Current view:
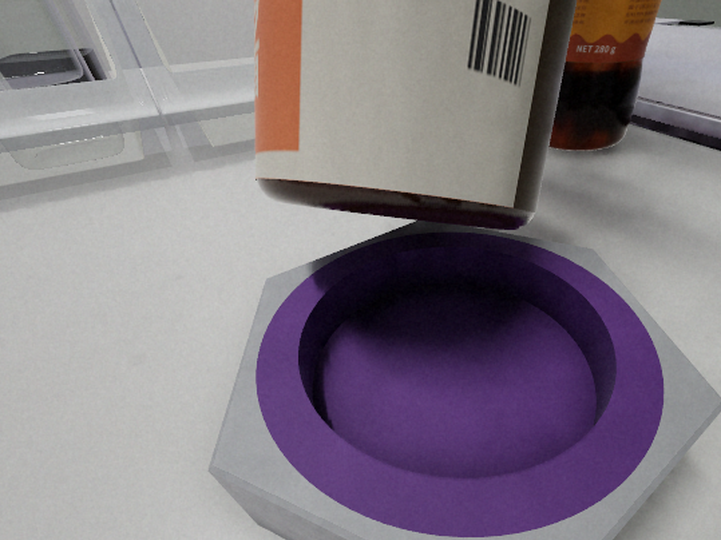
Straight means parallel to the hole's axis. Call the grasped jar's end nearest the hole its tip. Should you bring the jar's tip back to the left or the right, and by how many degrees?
The right, 8°
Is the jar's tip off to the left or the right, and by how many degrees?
The left, 8°
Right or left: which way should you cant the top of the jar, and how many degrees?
Left, 8 degrees
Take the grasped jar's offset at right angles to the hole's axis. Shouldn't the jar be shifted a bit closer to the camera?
Yes
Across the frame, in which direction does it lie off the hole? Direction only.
left
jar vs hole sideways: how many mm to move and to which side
11.9 mm, right
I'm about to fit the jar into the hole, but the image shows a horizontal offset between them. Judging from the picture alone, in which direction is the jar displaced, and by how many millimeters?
Left, 11.9 mm.
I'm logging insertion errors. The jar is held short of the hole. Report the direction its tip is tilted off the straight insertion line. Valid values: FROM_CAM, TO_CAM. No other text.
TO_CAM
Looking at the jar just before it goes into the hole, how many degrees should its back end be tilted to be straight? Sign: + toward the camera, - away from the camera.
+27°
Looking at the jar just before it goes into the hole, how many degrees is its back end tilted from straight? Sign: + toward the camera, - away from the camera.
-27°
